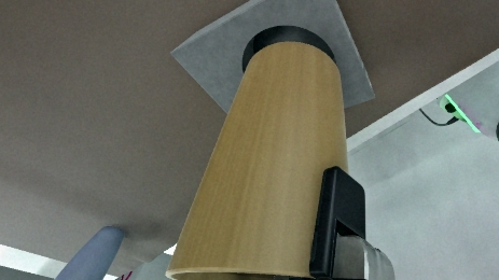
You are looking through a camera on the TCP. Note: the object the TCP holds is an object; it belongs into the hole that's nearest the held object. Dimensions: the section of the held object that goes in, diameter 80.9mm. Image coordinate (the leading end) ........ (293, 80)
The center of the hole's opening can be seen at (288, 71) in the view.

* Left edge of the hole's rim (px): (241, 62)
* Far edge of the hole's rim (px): (282, 107)
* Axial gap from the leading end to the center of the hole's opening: 7 mm
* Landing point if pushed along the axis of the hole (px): (294, 76)
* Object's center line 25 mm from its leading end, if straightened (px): (290, 98)
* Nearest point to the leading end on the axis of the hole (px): (288, 75)
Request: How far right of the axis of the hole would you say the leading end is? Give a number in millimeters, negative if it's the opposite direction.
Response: 5
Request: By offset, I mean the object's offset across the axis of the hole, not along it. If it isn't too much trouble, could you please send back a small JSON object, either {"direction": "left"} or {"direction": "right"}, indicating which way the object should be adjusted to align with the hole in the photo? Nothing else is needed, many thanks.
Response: {"direction": "left"}
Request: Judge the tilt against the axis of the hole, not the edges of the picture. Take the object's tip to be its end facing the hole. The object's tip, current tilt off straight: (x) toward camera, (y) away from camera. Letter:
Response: x
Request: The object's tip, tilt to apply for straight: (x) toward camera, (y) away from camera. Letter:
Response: y
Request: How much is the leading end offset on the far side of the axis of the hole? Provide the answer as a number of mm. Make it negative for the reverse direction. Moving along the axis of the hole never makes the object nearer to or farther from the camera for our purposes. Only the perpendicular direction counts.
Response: 4
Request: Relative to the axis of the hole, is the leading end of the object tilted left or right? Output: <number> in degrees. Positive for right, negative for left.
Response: -2
